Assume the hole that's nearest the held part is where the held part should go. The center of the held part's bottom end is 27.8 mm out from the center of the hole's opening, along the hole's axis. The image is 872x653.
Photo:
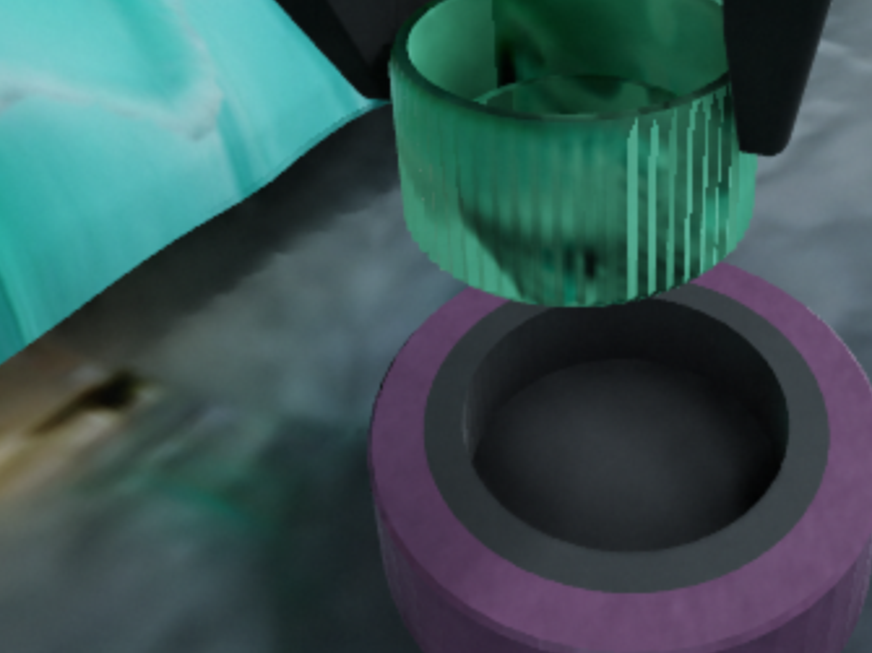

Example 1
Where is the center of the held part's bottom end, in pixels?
[578, 201]

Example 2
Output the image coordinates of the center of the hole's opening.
[624, 406]

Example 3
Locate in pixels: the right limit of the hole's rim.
[787, 406]

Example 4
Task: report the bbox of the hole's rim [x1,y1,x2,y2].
[463, 295, 788, 552]

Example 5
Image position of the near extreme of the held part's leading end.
[576, 315]

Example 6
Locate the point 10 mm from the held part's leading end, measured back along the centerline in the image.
[576, 105]

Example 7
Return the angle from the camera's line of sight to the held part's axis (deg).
56

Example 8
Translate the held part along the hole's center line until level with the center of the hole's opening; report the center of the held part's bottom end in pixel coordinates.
[583, 418]

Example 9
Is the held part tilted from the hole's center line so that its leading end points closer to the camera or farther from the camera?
closer

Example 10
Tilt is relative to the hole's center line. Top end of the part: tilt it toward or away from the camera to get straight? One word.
toward

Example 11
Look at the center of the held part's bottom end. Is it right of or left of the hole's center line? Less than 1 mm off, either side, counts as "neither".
left

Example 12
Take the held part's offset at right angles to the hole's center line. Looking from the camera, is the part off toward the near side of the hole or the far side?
Near side

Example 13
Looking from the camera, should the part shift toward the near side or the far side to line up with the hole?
Far side

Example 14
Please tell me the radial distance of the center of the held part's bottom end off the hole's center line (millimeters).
4.6

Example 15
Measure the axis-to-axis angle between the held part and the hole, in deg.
3
